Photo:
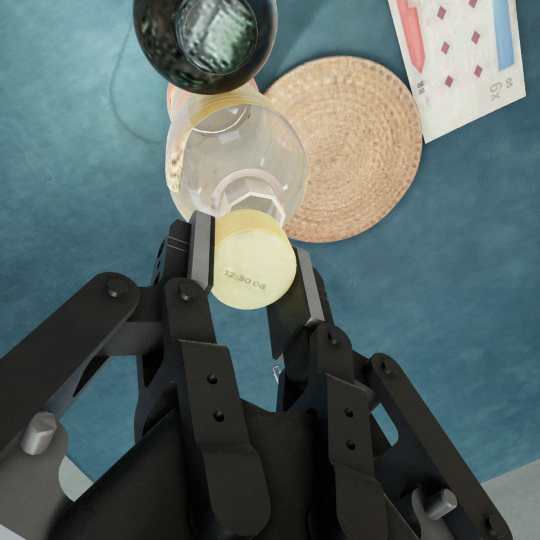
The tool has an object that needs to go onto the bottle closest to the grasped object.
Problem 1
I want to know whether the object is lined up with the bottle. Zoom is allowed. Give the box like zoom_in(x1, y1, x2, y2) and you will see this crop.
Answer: zoom_in(130, 140, 320, 330)
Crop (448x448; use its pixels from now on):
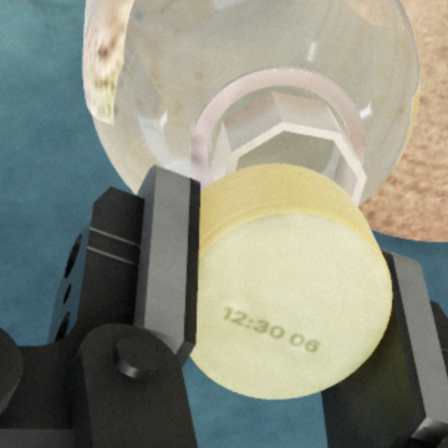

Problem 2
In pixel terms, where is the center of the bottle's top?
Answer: (292, 191)

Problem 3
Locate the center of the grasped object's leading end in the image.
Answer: (269, 257)

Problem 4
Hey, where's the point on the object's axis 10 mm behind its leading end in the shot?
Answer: (280, 287)

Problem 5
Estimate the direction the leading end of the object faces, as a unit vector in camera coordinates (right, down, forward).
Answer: [-0.19, -0.47, 0.86]

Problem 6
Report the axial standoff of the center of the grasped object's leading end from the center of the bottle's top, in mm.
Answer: 22.5

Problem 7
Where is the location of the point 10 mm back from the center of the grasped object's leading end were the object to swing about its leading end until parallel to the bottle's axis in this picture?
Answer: (279, 290)

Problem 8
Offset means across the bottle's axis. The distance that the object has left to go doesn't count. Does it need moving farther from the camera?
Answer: Yes.

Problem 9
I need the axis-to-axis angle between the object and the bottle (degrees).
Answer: 2.7
